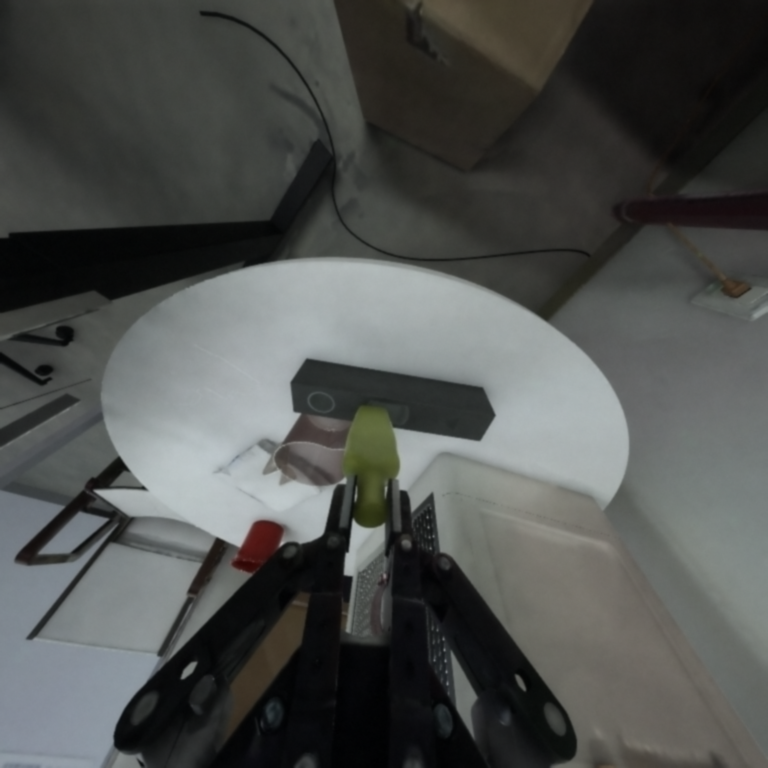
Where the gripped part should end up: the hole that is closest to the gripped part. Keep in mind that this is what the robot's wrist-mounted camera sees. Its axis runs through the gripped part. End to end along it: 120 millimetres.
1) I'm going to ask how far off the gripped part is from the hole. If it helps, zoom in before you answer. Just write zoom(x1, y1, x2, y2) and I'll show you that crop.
zoom(240, 360, 450, 570)
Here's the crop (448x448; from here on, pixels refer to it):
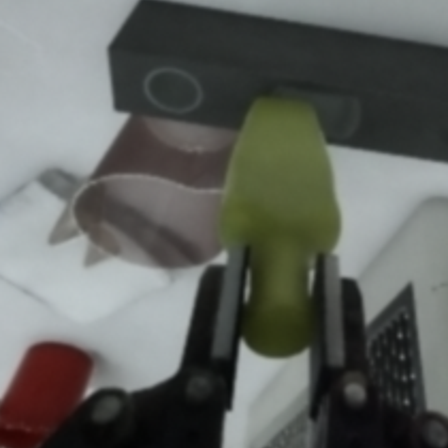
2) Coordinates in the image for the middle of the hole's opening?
x=313, y=113
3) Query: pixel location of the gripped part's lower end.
x=281, y=119
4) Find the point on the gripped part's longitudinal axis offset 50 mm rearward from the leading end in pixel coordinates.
x=280, y=179
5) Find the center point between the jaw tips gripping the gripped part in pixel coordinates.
x=278, y=272
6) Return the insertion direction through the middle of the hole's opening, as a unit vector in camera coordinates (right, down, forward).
[0.07, -0.59, 0.81]
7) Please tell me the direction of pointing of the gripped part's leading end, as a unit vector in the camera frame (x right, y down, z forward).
[-0.04, -0.36, 0.93]
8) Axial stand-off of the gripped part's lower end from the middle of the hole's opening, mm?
5.9 mm
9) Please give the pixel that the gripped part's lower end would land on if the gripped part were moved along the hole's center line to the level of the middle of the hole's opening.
x=282, y=110
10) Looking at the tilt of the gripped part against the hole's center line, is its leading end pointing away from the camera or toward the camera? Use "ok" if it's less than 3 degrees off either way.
away
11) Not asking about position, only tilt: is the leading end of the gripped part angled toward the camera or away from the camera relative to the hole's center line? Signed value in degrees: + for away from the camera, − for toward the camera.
16
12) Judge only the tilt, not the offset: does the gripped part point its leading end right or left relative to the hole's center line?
left
